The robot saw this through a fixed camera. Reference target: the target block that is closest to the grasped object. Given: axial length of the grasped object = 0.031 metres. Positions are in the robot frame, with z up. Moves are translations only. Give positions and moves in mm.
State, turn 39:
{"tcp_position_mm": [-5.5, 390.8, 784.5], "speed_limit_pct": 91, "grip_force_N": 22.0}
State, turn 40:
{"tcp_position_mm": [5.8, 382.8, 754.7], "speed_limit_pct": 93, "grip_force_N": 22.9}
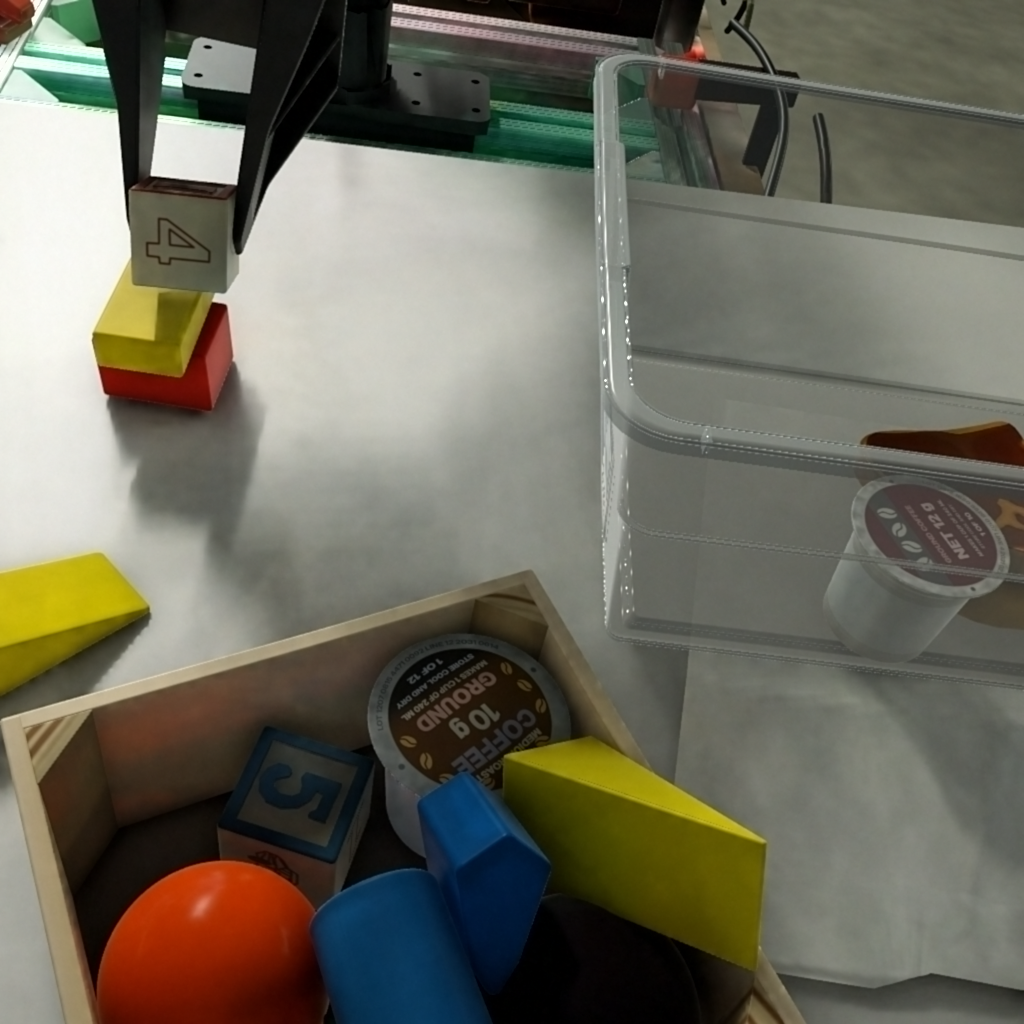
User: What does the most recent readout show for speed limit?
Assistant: 93%
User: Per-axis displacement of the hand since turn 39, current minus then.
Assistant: [11.3, -8.0, -29.8]
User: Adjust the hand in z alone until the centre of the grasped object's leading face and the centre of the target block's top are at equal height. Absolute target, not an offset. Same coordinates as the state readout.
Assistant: [5.8, 382.8, 743.8]
